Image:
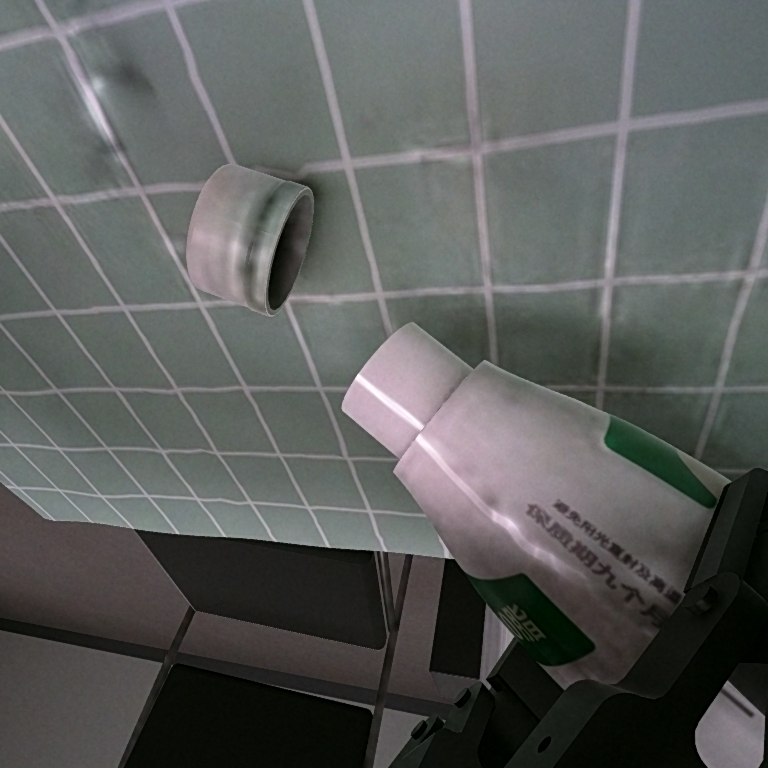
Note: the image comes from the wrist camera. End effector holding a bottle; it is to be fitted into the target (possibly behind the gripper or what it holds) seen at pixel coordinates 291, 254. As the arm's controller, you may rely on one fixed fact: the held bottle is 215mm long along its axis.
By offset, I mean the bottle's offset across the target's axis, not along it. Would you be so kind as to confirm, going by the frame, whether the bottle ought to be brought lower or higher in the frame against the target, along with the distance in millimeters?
Higher, 21 mm
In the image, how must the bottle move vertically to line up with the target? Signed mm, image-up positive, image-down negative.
+21 mm
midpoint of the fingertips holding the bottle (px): x=664, y=574
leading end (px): x=379, y=367
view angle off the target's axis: 77°
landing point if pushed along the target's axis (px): x=256, y=324
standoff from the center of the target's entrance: 35 mm
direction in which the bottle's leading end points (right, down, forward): [-0.76, -0.62, 0.18]
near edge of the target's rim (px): x=277, y=244
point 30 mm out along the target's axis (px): x=390, y=288
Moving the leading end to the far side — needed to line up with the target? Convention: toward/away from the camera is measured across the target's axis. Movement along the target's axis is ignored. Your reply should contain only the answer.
yes
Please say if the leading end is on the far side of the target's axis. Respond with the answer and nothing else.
no
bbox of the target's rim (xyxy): [268, 194, 311, 310]
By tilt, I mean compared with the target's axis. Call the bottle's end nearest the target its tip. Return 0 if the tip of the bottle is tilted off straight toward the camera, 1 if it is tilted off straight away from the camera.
1
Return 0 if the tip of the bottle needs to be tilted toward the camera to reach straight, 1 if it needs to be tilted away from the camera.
0
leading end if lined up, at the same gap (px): x=405, y=294
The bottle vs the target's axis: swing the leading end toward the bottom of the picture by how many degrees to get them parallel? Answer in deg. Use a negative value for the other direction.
19
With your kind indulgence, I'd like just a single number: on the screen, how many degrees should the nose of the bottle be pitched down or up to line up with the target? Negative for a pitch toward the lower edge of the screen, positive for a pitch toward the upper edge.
-19°
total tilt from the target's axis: 23°
